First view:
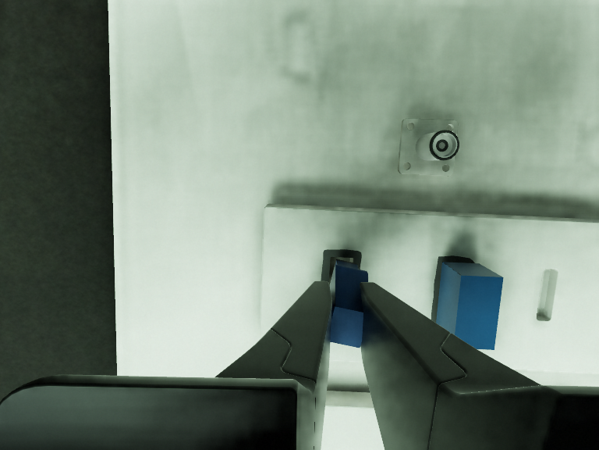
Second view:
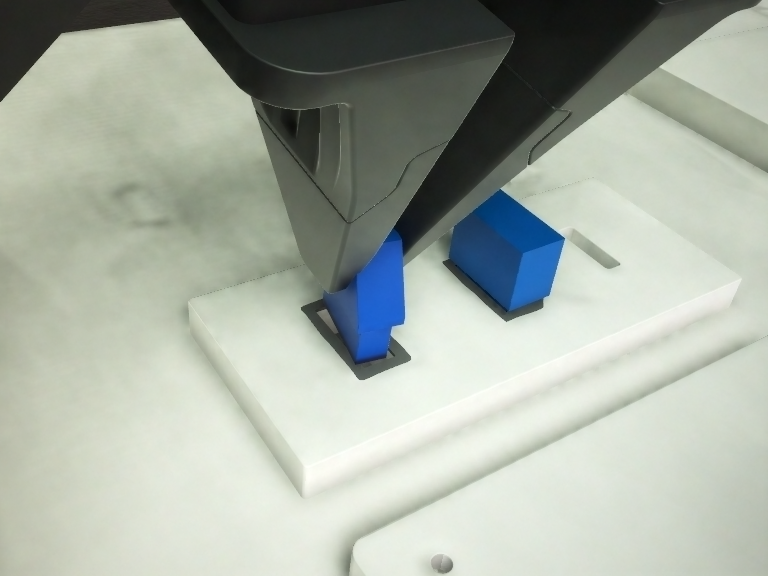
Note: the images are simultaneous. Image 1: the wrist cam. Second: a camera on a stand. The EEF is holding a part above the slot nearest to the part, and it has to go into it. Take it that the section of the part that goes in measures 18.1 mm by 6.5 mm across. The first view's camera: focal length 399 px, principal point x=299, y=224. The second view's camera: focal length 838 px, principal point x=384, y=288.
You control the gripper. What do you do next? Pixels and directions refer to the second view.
Tilt the part's rear end 2 deg left and 4 deg away from the camera, pivoting on its leading end. Roll it 9 deg counterclockwise, as seen from its rear end. Then push it straight in.
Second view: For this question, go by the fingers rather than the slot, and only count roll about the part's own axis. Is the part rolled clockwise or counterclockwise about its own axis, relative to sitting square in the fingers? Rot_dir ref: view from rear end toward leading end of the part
clockwise
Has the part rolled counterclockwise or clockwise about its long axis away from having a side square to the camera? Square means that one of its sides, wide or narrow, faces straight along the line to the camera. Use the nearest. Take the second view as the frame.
counterclockwise
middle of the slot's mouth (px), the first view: x=340, y=286
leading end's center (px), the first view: x=339, y=288
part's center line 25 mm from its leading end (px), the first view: x=347, y=326
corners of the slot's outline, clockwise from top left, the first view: x=330, y=256, x=354, y=257, x=349, y=316, x=326, y=315
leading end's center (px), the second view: x=353, y=328
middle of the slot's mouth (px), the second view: x=354, y=332
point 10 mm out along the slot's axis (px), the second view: x=357, y=293
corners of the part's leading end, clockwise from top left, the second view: x=322, y=301, x=351, y=295, x=386, y=357, x=355, y=364
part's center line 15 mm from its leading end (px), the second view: x=361, y=272
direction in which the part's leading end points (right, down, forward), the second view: [-0.13, 0.73, 0.67]
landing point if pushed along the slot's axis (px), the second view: x=353, y=333
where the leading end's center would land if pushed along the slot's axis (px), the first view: x=339, y=286
